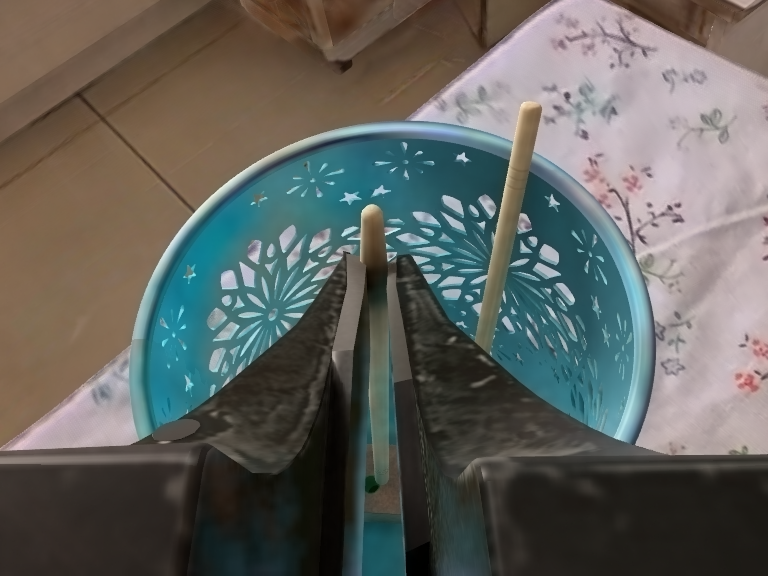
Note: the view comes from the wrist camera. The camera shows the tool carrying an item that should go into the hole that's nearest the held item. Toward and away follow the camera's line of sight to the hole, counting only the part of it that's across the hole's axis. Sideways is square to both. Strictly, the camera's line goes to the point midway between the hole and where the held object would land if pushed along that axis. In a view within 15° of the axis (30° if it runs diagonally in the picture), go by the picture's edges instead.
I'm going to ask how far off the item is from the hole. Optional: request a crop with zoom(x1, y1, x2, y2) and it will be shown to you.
zoom(330, 440, 430, 540)
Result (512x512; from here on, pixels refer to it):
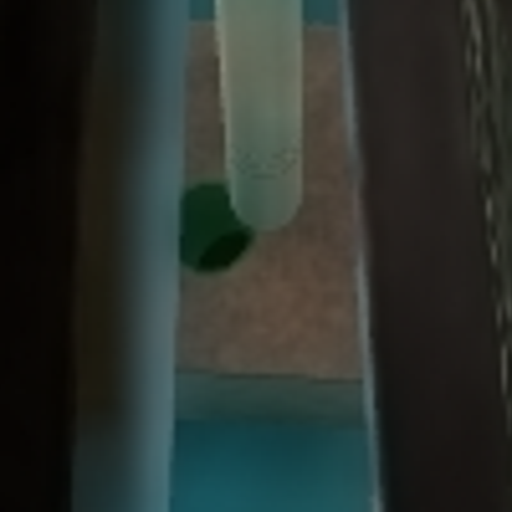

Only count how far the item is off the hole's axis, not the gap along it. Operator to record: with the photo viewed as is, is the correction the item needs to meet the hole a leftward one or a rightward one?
Leftward

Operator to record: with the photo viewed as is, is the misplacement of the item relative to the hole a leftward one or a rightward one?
Rightward

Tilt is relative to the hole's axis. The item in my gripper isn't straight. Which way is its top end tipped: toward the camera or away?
Toward the camera.

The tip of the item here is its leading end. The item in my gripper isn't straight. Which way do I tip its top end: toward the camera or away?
Away from the camera.

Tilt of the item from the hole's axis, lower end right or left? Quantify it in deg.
Left, 6°

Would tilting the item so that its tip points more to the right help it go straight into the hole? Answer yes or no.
yes
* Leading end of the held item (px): (265, 197)
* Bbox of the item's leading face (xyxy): [230, 161, 301, 233]
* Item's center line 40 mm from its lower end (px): (260, 59)
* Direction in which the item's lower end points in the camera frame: [0.01, 0.47, 0.88]
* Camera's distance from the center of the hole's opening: 30.7 cm
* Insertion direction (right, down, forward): [0.14, 0.49, 0.86]
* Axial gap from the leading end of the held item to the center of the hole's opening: 5.7 mm
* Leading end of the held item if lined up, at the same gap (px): (198, 208)
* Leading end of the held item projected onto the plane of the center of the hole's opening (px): (275, 216)
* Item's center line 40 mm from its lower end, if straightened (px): (184, 45)
